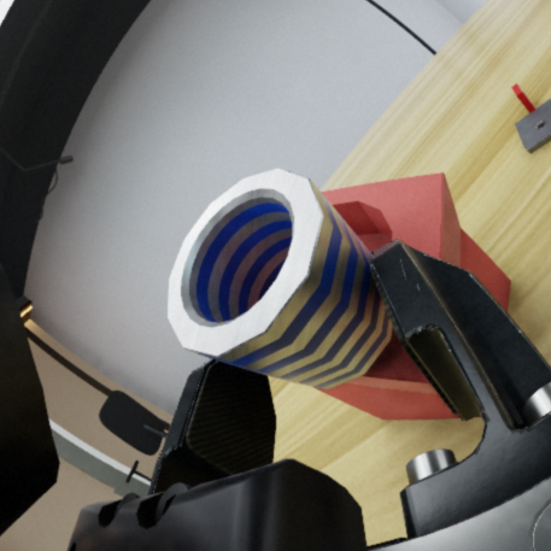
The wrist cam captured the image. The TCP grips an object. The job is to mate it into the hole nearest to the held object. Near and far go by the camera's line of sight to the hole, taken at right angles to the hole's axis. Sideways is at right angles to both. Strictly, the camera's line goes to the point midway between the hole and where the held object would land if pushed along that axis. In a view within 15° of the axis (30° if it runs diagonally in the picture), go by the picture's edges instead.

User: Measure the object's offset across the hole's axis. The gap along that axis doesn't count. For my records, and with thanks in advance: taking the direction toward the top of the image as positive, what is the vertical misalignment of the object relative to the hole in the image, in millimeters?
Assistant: -20 mm
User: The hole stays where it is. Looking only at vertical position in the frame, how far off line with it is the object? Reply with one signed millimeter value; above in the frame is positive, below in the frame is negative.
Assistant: -20 mm
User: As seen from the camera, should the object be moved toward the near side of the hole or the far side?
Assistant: far
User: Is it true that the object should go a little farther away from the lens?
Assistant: Yes
